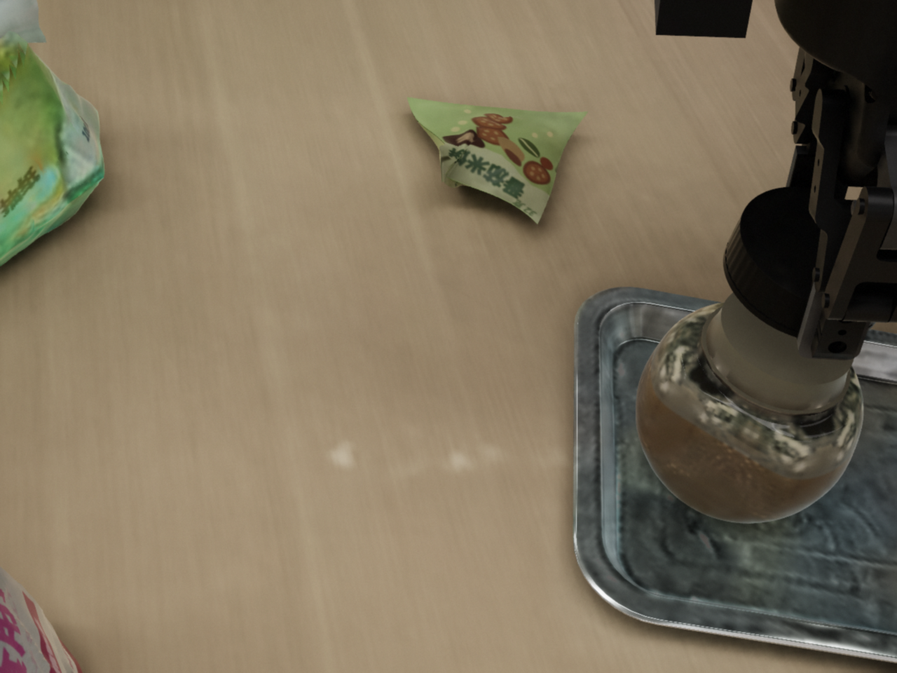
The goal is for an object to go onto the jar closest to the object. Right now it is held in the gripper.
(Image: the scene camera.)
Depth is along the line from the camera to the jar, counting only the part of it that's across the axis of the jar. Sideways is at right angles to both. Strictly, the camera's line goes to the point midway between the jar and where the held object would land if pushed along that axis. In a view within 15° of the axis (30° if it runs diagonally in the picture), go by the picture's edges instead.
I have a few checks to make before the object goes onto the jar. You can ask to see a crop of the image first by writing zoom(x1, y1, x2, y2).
zoom(597, 150, 897, 450)
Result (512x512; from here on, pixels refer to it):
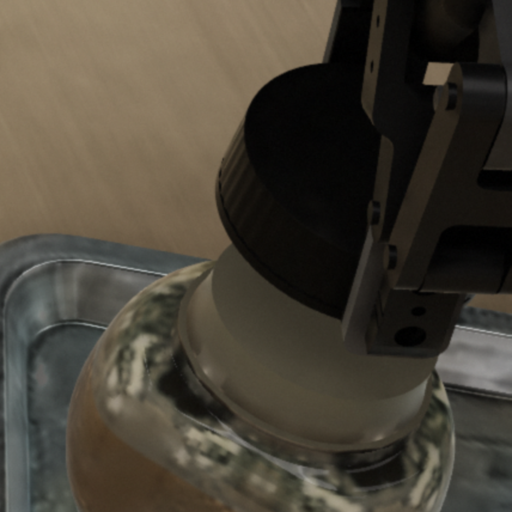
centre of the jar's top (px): (325, 311)
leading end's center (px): (350, 220)
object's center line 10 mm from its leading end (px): (367, 190)
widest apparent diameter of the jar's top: 242 px
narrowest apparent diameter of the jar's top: 152 px
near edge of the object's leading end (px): (304, 306)
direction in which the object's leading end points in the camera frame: [-0.16, 0.64, 0.75]
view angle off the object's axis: 49 degrees
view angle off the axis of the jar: 50 degrees
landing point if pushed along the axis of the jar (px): (309, 299)
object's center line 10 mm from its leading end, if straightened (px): (367, 188)
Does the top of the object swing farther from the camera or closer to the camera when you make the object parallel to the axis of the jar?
farther
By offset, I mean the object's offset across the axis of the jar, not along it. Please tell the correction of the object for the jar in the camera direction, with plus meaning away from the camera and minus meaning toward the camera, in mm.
-1.0 mm
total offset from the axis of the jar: 0.46 cm
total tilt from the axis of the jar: 3 degrees
